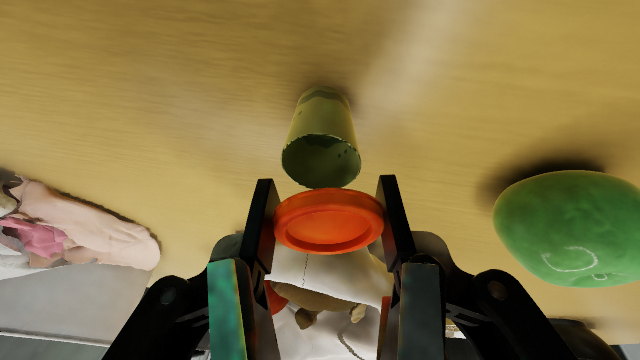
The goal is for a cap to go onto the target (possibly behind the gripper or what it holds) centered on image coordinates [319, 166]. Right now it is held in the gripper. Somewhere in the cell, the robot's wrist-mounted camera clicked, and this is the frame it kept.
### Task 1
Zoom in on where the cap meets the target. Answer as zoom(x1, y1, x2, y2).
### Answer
zoom(240, 70, 460, 290)
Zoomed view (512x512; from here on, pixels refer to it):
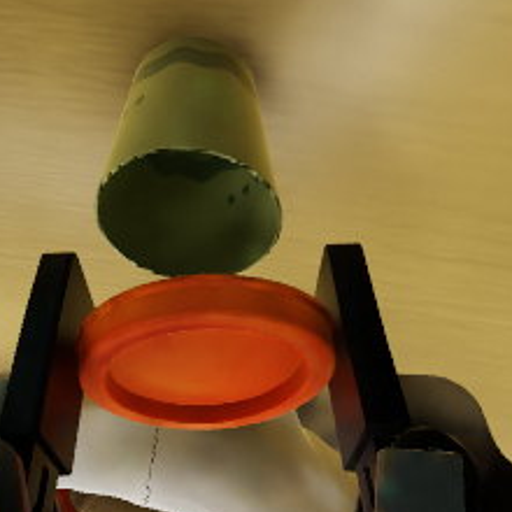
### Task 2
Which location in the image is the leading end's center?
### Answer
(205, 347)
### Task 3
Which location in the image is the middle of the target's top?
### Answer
(185, 223)
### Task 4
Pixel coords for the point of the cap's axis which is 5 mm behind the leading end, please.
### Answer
(206, 370)
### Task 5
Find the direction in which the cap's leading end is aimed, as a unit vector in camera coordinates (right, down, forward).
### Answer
[-0.02, -0.77, 0.64]
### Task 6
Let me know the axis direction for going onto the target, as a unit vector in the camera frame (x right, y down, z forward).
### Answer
[0.12, -0.77, 0.62]
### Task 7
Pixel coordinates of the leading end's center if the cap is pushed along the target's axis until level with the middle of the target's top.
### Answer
(218, 234)
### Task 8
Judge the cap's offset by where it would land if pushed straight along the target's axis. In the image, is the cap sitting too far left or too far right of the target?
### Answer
Right
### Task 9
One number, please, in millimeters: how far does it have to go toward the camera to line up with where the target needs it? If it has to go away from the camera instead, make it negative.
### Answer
+2.3 mm
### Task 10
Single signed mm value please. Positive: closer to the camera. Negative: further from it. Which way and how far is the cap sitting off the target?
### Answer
-2.3
